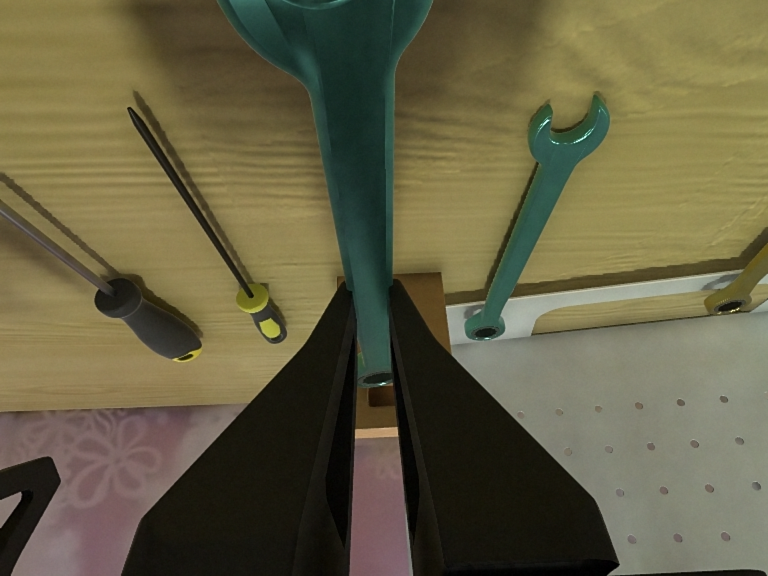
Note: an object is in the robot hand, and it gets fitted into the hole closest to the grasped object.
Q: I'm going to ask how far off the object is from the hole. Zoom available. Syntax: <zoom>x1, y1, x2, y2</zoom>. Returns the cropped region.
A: <zoom>290, 270, 480, 460</zoom>
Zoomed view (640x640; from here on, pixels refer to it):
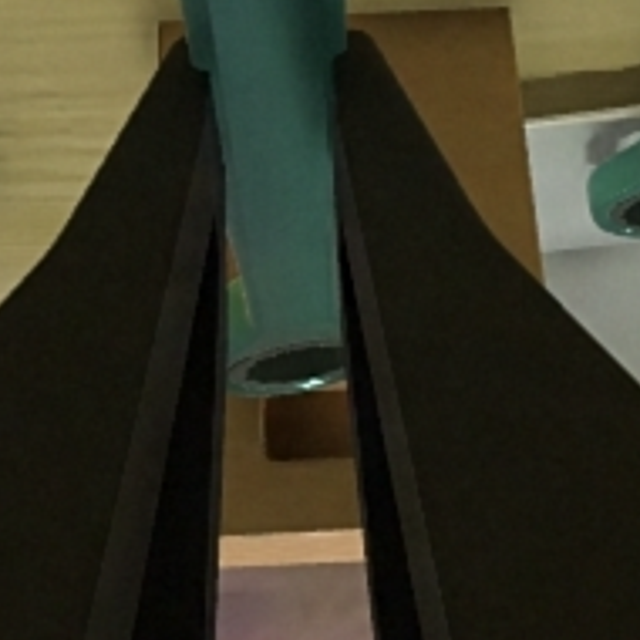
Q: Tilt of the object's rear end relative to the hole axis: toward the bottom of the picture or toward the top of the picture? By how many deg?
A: 0°
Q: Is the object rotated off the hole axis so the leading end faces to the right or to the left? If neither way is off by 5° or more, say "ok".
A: ok
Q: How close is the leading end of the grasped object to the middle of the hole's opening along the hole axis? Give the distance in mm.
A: Can't tell exactly from nearly end-on: probably 0 to 15 mm. A side view would help.
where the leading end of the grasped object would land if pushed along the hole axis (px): (298, 383)
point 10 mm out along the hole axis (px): (370, 390)
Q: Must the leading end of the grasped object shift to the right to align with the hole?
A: yes
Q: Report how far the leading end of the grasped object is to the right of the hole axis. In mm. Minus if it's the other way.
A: -10
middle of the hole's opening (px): (368, 409)
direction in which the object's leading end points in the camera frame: [0.01, 0.48, 0.88]
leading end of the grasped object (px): (296, 363)
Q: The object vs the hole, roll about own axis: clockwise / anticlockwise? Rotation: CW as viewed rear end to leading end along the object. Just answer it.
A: anticlockwise
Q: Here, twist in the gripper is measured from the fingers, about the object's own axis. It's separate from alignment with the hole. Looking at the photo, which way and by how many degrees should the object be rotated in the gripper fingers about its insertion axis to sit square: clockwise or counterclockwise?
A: clockwise, 8°
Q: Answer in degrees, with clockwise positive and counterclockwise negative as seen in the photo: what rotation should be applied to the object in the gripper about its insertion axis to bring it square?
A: +8°
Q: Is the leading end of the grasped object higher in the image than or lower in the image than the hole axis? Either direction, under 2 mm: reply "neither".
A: higher
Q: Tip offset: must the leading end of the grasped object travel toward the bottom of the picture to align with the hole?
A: yes
